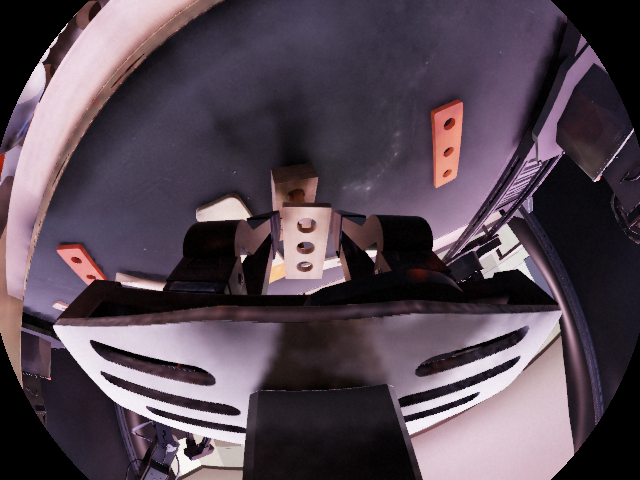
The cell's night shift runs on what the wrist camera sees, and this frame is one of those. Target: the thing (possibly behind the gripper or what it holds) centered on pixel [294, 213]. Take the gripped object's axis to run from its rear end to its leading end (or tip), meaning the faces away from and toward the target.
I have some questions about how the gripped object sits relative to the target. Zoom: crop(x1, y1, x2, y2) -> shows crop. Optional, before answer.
crop(230, 150, 380, 300)
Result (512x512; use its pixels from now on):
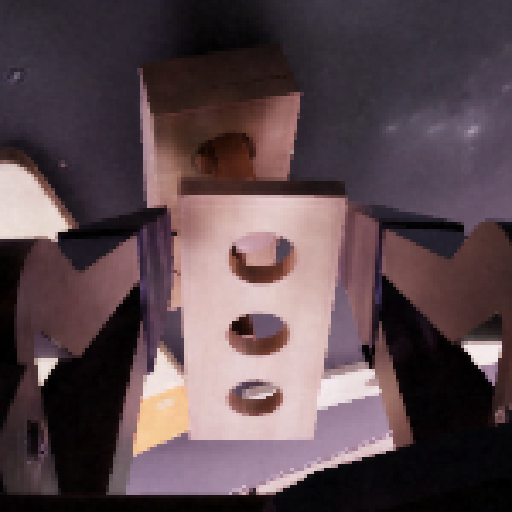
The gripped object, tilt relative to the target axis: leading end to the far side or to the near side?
far side
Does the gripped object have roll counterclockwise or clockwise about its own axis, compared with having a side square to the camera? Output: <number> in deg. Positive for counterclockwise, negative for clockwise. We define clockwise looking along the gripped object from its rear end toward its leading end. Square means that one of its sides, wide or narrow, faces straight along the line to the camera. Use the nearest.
-4
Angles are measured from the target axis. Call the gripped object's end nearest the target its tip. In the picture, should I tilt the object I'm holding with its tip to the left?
Yes
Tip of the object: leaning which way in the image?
Right
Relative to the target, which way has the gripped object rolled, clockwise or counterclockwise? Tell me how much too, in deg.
1 degree clockwise
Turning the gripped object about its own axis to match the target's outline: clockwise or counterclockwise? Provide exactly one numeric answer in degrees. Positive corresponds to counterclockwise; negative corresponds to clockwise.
1
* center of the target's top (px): (221, 217)
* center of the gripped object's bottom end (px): (255, 319)
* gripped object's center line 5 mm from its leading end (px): (256, 337)
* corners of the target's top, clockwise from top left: (149, 115), (303, 91), (271, 288), (160, 312)
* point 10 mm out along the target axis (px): (233, 253)
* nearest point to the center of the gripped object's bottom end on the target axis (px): (254, 318)
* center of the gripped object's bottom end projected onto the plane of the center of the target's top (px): (221, 218)
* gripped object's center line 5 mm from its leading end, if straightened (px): (262, 340)
